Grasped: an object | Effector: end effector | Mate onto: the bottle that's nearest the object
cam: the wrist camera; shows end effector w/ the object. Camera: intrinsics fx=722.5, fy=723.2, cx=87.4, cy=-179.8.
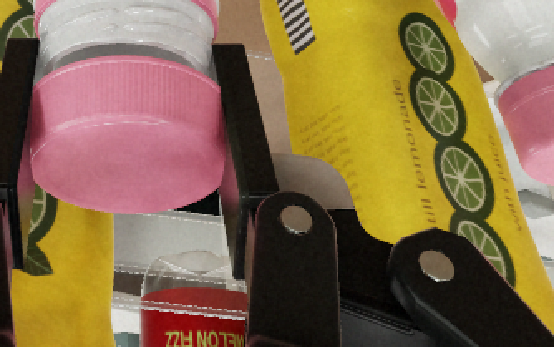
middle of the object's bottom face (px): [126, 112]
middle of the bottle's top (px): [125, 79]
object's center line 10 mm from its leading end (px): [127, 161]
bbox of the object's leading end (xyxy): [25, 54, 229, 160]
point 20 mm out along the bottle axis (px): [124, 180]
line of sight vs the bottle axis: 65 deg
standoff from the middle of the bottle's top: 7 mm
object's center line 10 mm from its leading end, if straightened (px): [126, 164]
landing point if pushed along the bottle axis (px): [127, 79]

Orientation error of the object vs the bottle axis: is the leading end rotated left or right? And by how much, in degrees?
left, 1 deg

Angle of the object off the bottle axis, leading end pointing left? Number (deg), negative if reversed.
1

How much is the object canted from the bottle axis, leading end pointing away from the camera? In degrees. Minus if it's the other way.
6
